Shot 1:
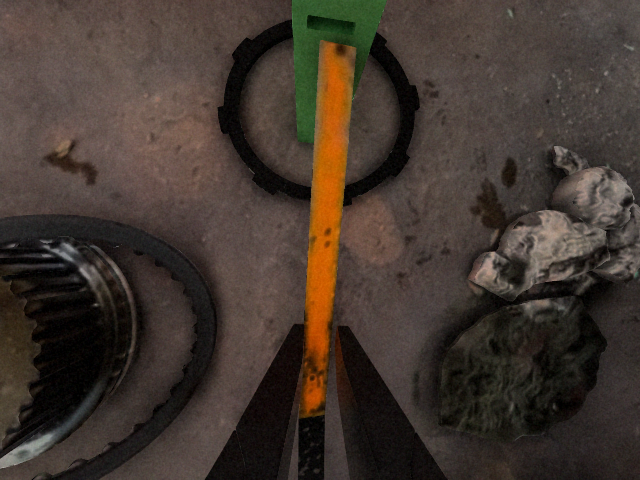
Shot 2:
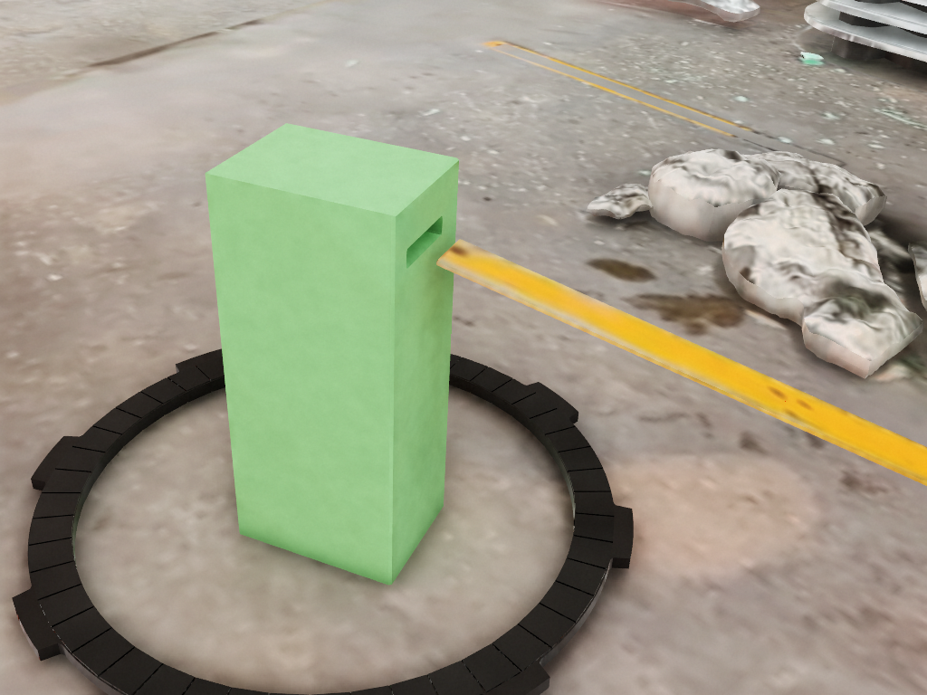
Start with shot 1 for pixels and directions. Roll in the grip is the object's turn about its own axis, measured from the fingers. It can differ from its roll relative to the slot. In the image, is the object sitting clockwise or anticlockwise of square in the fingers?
clockwise

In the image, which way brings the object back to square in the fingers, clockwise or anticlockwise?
anticlockwise

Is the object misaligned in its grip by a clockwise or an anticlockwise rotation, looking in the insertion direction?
Clockwise

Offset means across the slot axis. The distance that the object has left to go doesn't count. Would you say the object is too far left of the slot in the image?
No

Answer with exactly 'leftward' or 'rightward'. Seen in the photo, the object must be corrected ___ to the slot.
leftward

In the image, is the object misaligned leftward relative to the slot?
No

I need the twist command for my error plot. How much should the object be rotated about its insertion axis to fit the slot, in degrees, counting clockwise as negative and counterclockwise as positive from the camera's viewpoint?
7.3°

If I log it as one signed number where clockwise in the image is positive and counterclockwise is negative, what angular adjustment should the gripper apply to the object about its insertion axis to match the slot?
-7.3°

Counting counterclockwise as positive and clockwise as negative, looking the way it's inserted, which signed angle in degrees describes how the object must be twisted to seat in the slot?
7.3°

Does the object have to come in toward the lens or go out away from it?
in

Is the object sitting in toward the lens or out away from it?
out

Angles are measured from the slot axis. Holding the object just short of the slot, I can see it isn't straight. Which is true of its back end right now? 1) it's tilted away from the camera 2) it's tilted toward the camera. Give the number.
1

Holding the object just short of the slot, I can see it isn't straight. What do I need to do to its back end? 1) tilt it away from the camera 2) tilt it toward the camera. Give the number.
2

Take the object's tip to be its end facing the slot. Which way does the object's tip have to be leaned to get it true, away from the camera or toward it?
Away
